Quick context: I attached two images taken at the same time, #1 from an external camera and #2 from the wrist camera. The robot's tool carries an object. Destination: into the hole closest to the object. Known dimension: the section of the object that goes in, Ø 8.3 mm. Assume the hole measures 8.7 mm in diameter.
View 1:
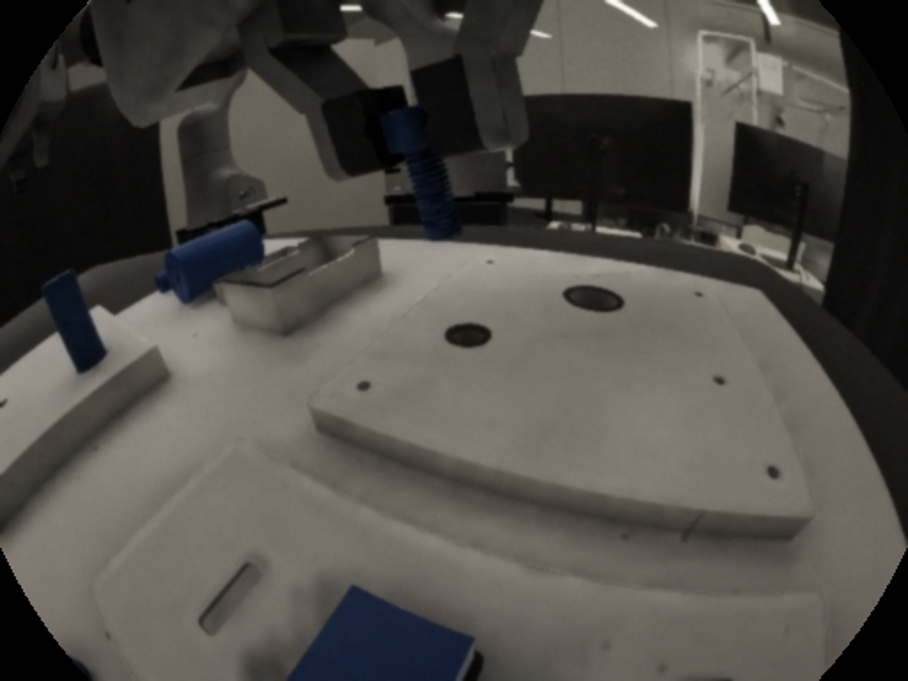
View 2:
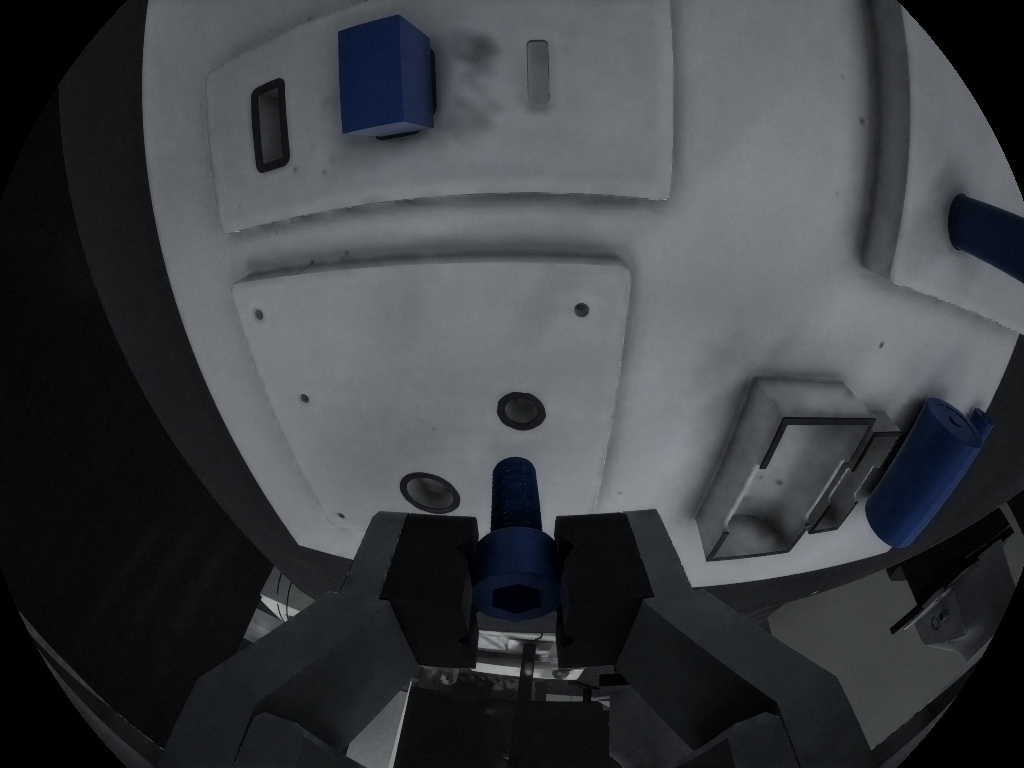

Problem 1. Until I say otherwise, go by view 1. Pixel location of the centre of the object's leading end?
(445, 235)
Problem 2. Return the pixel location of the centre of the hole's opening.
(468, 334)
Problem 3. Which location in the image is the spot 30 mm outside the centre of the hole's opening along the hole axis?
(464, 224)
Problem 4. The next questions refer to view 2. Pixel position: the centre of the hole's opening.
(520, 412)
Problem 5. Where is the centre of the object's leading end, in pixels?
(514, 472)
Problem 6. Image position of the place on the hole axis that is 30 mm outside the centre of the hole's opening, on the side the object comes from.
(506, 500)
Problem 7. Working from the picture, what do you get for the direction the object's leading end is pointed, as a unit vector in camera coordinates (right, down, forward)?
[-0.01, -0.40, 0.91]
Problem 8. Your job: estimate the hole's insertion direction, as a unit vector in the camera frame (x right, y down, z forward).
[0.12, -0.54, 0.83]
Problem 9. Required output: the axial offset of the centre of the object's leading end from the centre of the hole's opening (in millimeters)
28.8 mm
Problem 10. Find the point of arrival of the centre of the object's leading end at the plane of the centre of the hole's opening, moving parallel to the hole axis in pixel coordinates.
(527, 389)
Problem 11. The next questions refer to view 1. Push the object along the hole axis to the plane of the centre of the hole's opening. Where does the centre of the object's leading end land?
(451, 347)
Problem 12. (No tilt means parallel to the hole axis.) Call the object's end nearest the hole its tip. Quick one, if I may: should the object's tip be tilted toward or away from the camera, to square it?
Toward
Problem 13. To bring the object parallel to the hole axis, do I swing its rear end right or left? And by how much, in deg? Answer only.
right, 10°
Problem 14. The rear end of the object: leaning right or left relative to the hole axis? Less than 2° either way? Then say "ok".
left
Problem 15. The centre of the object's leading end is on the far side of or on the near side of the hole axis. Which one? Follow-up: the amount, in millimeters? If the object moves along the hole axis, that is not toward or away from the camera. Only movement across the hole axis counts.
near side, 6.0 mm
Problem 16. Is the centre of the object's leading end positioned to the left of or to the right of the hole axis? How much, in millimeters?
left, 4.5 mm
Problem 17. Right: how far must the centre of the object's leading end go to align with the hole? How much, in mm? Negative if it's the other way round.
4.5
